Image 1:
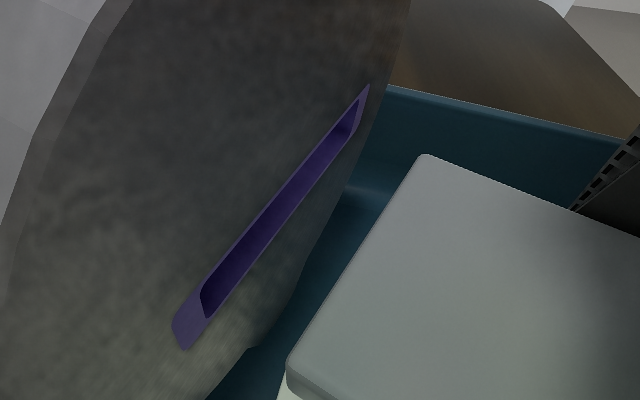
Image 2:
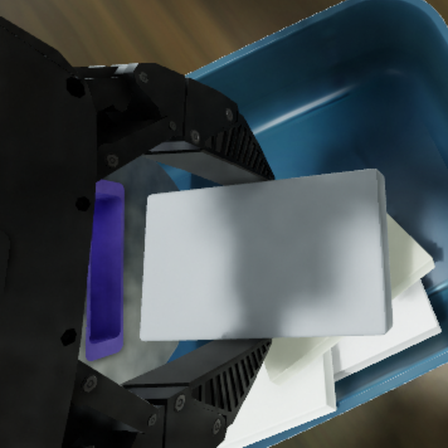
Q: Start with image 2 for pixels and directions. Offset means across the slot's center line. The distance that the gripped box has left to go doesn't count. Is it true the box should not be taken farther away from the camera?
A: Yes
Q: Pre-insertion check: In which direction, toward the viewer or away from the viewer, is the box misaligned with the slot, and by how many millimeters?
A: Away from the viewer, 5.0 mm
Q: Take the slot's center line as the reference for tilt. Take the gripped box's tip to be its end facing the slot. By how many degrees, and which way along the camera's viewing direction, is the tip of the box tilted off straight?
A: 6° away from the camera
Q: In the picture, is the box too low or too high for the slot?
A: It's too low in the picture.
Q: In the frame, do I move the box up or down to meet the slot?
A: up
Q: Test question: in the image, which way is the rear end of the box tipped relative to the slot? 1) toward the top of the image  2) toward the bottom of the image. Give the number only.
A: 2
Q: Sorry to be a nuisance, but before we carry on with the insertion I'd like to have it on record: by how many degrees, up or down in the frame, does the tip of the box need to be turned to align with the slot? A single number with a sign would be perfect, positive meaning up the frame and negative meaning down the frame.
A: -3°
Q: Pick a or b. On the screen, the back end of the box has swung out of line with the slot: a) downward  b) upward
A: a
